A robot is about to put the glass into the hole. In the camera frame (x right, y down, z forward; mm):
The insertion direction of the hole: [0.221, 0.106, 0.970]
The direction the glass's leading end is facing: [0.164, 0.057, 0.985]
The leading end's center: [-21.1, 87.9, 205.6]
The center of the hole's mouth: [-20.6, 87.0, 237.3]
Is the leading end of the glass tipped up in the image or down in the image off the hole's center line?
Up

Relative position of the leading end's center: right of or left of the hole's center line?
Right

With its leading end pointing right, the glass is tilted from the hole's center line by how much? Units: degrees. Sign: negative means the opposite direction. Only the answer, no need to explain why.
-3

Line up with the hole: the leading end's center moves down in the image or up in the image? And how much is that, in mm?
Up, 4.4 mm
